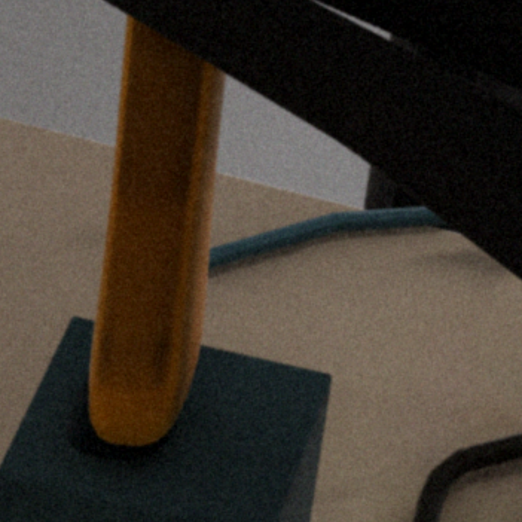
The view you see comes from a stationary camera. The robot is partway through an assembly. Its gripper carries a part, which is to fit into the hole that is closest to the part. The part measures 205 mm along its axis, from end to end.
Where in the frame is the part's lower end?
x=136, y=417

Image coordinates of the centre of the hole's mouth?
x=126, y=410

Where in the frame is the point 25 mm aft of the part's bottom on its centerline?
x=155, y=252

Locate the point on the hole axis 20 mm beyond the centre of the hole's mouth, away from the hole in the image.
x=141, y=270

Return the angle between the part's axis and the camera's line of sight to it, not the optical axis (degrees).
48

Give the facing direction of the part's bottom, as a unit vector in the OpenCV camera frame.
[-0.10, 0.73, 0.67]

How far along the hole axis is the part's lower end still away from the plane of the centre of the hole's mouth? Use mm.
1 mm

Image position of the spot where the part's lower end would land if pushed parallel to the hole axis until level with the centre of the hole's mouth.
x=135, y=426

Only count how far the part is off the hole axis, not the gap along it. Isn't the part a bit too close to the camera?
Yes

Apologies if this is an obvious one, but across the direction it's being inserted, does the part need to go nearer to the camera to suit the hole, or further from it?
further

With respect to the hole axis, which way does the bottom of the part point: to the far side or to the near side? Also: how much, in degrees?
5 degrees to the far side

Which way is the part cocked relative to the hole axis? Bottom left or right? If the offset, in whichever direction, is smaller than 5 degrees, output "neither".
neither
